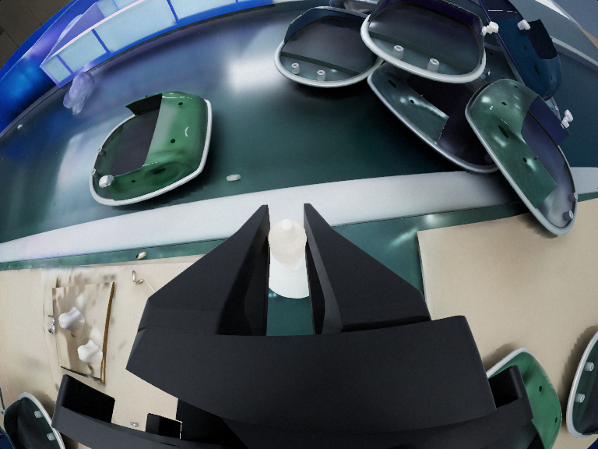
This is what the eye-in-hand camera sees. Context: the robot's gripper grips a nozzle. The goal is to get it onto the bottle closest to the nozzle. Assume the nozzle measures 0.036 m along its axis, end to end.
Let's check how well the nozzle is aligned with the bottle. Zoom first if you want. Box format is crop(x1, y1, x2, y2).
crop(250, 200, 350, 300)
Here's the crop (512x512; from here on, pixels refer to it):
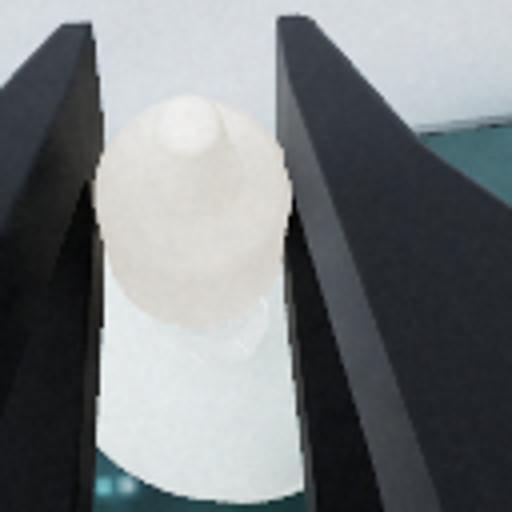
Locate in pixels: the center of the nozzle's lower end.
[195, 240]
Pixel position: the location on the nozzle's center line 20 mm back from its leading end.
[186, 181]
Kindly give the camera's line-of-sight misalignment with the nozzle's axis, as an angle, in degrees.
14°
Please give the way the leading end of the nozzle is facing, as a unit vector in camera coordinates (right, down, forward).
[0.00, 0.32, 0.95]
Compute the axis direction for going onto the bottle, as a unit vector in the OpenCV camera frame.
[0.08, 0.30, 0.95]
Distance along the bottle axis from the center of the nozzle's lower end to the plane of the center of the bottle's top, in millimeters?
Can't tell exactly when looking along the axis: probably 11 to 26 mm. A side view would settle it.
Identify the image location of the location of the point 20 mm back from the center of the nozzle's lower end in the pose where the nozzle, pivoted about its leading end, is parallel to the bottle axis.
[165, 186]
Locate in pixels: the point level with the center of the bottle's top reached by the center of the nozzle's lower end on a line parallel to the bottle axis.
[220, 283]
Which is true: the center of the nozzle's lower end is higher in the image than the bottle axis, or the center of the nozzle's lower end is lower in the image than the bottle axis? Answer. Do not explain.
Higher
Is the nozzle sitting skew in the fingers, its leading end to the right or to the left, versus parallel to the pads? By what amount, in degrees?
Right, 1°
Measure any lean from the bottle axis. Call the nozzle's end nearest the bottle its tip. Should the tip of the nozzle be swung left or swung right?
It should be swung right.
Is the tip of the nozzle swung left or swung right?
It's swung left.
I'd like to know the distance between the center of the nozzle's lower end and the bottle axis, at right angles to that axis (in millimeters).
2.4 mm
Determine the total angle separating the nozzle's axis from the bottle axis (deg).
5°
